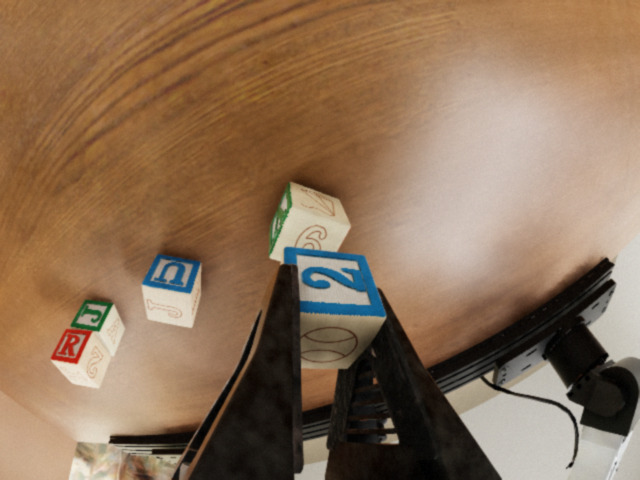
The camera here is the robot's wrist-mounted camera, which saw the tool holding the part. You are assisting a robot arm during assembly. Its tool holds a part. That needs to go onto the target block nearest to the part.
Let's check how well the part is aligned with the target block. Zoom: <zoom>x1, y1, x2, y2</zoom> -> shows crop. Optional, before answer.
<zoom>210, 110, 460, 360</zoom>
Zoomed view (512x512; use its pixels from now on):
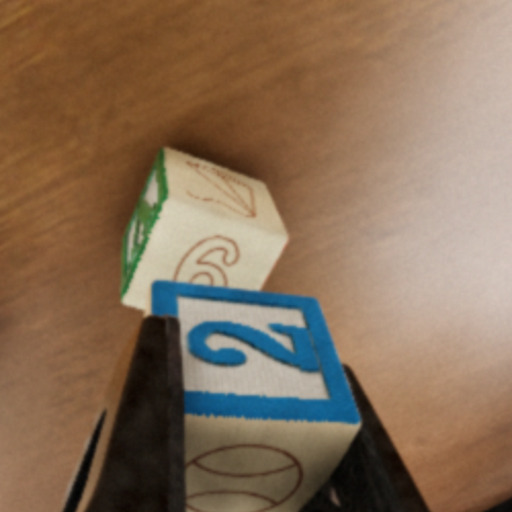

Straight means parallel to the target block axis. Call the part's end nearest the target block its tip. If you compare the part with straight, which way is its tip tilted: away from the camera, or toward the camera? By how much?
Toward the camera, 2 degrees

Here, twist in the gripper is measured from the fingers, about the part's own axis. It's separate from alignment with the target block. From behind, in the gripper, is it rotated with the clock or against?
against

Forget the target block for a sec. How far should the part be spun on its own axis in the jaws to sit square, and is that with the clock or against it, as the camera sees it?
12 degrees with the clock

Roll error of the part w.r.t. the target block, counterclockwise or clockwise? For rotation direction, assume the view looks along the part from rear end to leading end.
counterclockwise

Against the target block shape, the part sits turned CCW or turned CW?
CCW

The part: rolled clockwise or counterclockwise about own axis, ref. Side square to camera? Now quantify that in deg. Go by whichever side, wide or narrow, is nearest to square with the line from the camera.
clockwise, 18 deg
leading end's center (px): (219, 349)
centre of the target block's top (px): (203, 272)
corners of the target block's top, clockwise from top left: (166, 193), (292, 237), (235, 338), (118, 305)
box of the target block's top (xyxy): [118, 193, 292, 338]
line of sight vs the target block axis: 33 deg
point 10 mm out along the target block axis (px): (208, 298)
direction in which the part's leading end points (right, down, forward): [-0.10, -0.56, 0.82]
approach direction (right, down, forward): [-0.13, -0.53, 0.84]
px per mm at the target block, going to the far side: 3.7

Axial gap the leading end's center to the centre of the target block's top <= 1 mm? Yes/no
no
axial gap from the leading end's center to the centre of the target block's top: 27 mm
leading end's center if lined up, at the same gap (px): (218, 350)
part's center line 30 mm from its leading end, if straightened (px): (245, 478)
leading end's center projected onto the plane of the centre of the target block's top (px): (204, 271)
